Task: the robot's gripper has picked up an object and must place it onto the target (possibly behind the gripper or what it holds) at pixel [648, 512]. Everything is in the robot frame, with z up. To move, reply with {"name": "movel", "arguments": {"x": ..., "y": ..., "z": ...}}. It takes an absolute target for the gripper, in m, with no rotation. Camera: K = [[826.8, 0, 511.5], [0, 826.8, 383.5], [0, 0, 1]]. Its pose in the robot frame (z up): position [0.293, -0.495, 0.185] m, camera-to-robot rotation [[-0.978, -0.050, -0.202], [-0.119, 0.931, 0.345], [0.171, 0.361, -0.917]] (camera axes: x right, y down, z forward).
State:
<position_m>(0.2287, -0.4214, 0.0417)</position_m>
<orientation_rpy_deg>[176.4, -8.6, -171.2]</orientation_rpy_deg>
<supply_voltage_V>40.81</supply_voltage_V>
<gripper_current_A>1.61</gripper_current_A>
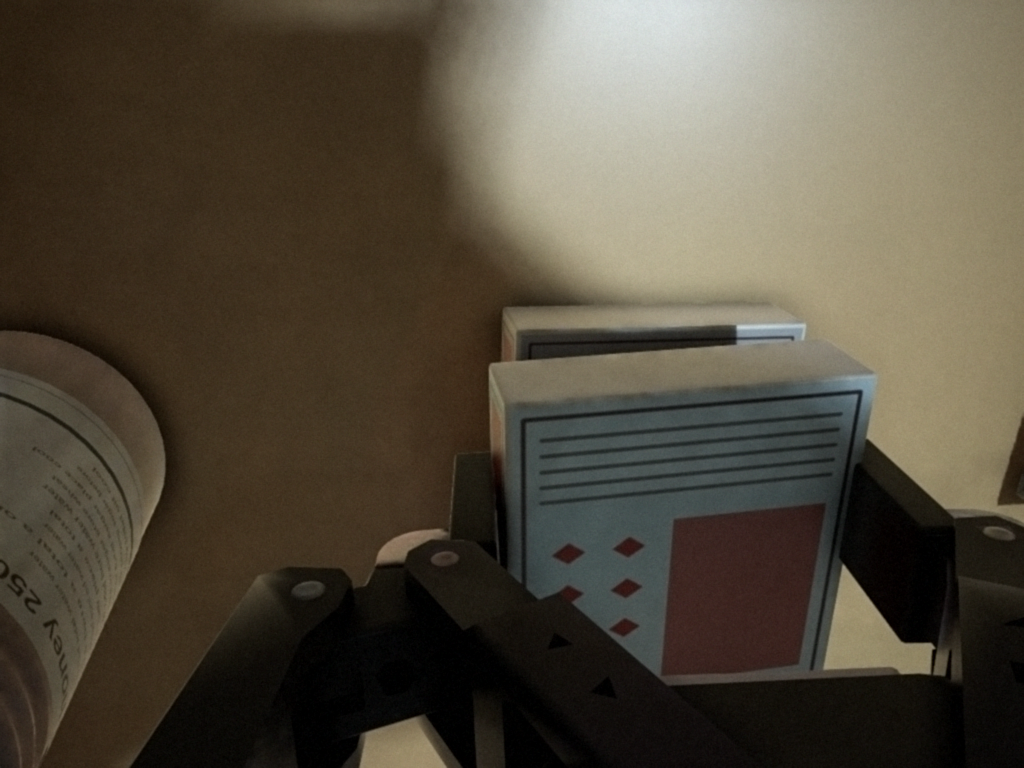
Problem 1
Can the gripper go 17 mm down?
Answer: {"name": "movel", "arguments": {"x": 0.2287, "y": -0.4214, "z": 0.0247}}
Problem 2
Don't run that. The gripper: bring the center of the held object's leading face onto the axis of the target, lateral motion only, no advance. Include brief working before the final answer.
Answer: Now at (0.2287, -0.4214, 0.0417)
Move by (-0.0073, 0.0024, 0.0000)
x: 0.2287 - 0.0073 = 0.2214
y: -0.4214 + 0.0024 = -0.4190
z: 0.0417 + 0.0000 = 0.0417
Final answer: {"name": "movel", "arguments": {"x": 0.2214, "y": -0.4190, "z": 0.0417}}
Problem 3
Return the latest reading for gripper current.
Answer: 1.61 A
